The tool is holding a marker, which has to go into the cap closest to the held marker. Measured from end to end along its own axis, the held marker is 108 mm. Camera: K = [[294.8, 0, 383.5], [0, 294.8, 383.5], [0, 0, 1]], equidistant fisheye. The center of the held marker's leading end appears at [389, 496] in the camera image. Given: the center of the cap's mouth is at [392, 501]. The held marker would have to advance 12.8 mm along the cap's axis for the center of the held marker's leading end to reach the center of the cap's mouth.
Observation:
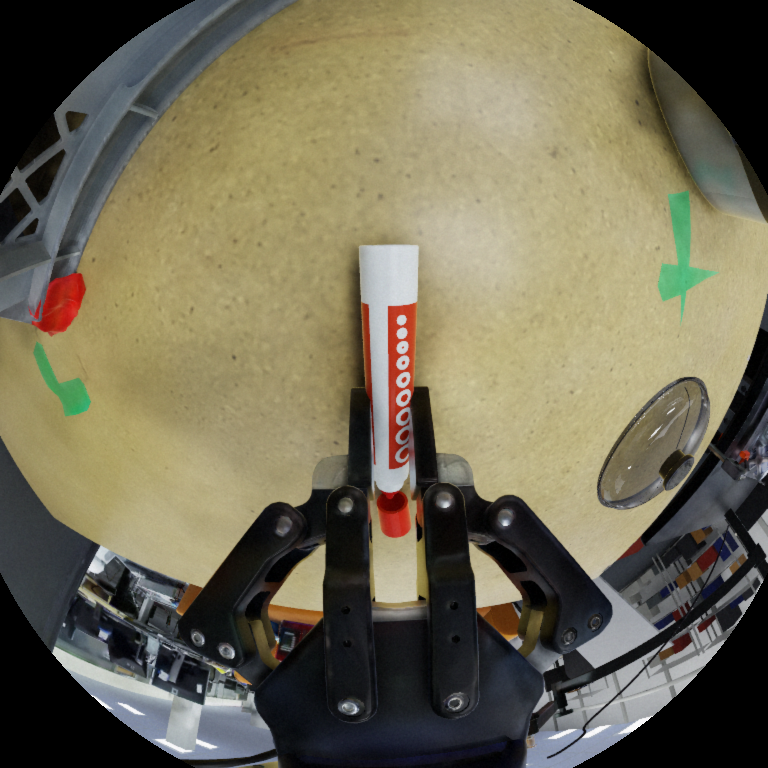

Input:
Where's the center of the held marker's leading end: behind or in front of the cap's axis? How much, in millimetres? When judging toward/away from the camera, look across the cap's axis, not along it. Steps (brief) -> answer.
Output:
Leading end at [389, 496], cap at [392, 501]
Gap along the axis ≈ 12.8 mm
Pushed straight in, it lands at [392, 511]
Its miss has a component of 10.5 px toward the viewer
Scale that way ≈ 1.51 px/mm
Offset = 10.5 / 1.51 = 7.0 mm
So: in front, 7.0 mm
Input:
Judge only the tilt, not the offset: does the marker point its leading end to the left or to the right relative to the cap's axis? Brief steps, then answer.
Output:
Leading end at [389, 496]
50 mm back along its center line: [389, 408]
If it were straight, that would be at [376, 410]
The difference has a component of 13.8 px to the right
At about 2.7 px/mm, that's 13.8 / 2.7 = 5.1 mm
Its tail end leans asin(5.1 / 50) = 6° that way, so its leading end points to the left
So: left
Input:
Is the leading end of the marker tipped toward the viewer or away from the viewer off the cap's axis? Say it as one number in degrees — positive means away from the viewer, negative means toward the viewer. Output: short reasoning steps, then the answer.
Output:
If it were straight, the marker would be seen about 39° from end-on
It's seen about 40° from end-on
Its tail end leans 40 - 39 = 1° away from the viewer, so its leading end points toward the viewer
So: -1
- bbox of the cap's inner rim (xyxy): [379, 491, 404, 511]
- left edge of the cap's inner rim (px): [379, 503]
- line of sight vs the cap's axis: 38 deg
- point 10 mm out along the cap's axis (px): [390, 489]
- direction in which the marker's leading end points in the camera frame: [0.01, 0.89, 0.47]
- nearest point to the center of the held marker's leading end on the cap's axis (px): [389, 485]
